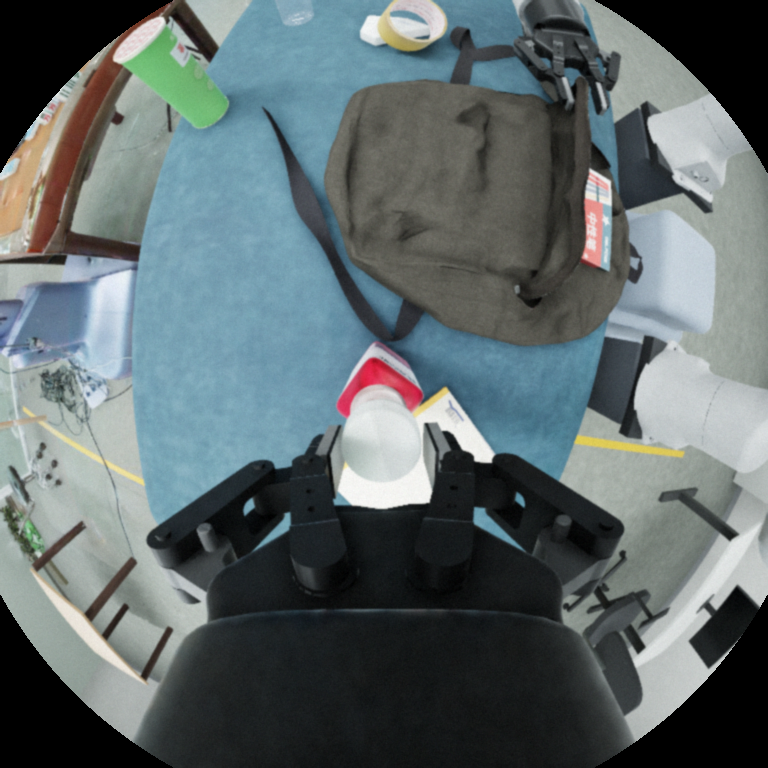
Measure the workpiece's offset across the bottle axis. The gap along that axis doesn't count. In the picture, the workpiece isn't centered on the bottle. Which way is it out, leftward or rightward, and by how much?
Rightward, 2.1 mm
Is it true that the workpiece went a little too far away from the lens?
No
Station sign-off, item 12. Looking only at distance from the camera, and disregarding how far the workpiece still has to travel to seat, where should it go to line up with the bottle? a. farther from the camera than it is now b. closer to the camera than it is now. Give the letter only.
a
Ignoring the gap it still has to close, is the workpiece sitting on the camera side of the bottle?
Yes
